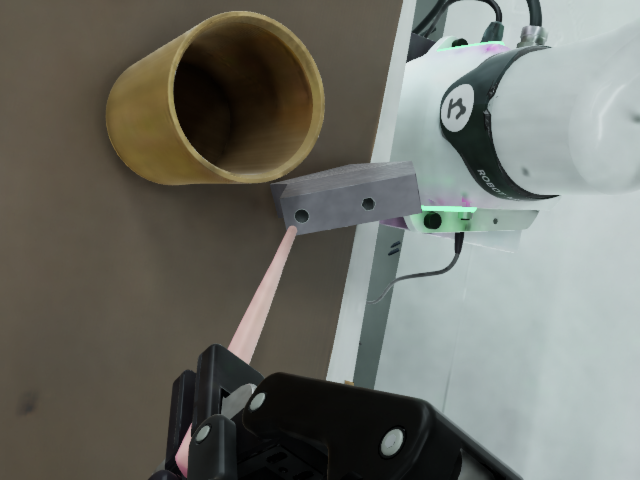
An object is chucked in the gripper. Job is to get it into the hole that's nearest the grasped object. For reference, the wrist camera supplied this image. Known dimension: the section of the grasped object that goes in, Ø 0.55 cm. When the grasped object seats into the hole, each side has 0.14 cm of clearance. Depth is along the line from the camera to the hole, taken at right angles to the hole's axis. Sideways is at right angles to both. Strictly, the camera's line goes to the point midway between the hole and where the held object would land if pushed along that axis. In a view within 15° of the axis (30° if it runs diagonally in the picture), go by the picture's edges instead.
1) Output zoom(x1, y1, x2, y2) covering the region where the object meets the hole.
zoom(250, 170, 350, 270)
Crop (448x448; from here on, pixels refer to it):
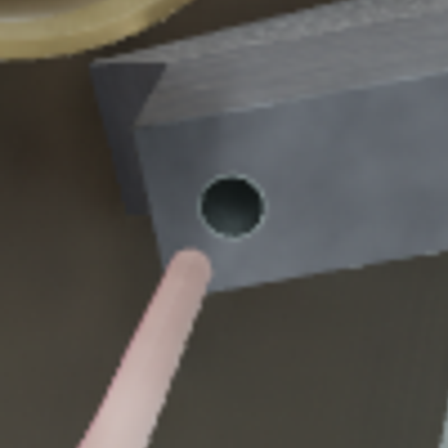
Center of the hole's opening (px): [232, 206]
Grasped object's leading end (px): [191, 267]
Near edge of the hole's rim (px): [243, 178]
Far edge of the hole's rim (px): [221, 234]
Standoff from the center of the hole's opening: 4.23 cm
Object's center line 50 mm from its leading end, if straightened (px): [139, 393]
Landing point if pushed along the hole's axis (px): [226, 183]
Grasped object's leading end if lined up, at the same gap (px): [198, 293]

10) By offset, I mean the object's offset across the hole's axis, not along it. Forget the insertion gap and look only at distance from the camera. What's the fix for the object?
Move it away from the camera.
